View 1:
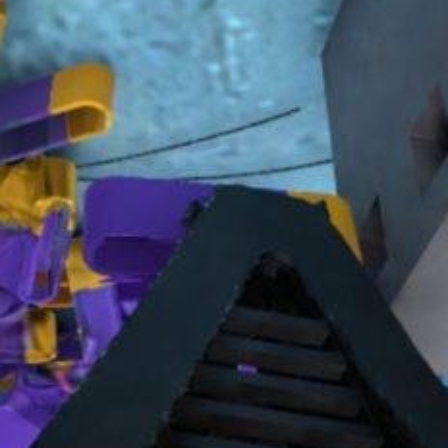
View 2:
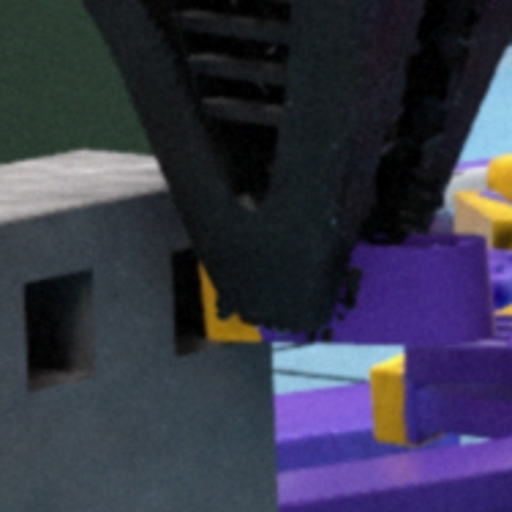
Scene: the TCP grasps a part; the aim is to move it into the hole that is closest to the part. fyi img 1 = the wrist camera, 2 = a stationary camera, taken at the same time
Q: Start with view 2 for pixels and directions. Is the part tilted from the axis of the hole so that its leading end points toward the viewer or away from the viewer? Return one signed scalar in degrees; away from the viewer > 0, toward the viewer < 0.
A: 1.1

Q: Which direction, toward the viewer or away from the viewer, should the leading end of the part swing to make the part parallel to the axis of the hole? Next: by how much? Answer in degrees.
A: Toward, 1.1 degrees

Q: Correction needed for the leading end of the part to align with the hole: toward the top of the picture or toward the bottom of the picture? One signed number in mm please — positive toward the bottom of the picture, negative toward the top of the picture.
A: 1.4

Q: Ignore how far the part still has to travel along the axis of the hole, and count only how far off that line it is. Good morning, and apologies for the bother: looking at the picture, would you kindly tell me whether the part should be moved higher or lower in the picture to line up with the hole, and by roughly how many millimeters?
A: Lower, by 1.4 mm

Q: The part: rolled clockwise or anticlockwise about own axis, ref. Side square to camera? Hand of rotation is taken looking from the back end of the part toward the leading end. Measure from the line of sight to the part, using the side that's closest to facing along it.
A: Anticlockwise

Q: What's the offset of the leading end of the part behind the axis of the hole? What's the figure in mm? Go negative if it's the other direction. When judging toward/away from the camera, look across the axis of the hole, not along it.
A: -2.7

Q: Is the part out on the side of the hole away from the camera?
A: No

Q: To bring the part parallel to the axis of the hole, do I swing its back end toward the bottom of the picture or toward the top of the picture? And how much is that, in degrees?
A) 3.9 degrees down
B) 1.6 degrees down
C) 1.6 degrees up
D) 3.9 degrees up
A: A

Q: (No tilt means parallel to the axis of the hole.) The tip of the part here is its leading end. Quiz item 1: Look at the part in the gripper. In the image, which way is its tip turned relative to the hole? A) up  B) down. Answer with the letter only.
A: B
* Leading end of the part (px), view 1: x=355, y=245
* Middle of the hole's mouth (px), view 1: x=370, y=247
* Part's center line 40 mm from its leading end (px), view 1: x=84, y=223
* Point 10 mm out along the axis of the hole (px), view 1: x=306, y=238
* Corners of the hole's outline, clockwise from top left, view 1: x=378, y=193, x=388, y=258, x=363, y=301, x=355, y=237
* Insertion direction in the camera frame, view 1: [0.98, 0.15, 0.12]
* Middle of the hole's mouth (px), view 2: x=205, y=297
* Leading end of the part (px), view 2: x=213, y=285
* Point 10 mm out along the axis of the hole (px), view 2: x=270, y=304
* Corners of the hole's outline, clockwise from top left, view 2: x=171, y=251, x=235, y=237, x=239, y=342, x=175, y=357
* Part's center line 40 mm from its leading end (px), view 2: x=479, y=291
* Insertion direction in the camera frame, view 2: [-0.78, -0.06, 0.63]
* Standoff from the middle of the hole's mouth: 3.4 mm
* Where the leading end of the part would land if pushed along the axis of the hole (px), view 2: x=191, y=283
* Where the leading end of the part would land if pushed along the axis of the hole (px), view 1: x=377, y=248
